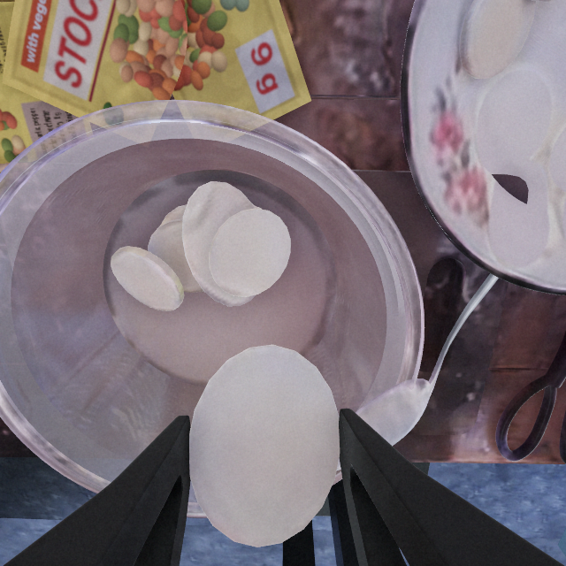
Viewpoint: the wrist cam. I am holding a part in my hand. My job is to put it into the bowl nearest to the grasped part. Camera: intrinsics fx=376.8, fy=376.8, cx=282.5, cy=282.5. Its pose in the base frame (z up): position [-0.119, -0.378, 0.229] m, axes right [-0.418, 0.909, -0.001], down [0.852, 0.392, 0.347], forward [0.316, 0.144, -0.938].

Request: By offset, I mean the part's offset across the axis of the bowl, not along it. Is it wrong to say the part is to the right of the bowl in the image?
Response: No
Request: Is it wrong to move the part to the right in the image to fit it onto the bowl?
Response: Yes
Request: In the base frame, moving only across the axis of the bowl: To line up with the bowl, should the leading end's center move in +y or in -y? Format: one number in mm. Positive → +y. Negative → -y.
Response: -28.1
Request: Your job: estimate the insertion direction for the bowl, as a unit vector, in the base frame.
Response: [0.00, 0.00, -1.00]
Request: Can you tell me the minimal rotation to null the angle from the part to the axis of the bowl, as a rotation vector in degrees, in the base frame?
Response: [-4, 26, 0]
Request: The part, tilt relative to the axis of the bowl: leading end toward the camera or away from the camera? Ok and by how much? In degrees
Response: away, 27°
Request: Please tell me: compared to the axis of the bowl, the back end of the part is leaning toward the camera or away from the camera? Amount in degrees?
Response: toward, 27°
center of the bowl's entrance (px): [194, 353]
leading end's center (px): [265, 438]
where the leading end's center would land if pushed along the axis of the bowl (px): [270, 360]
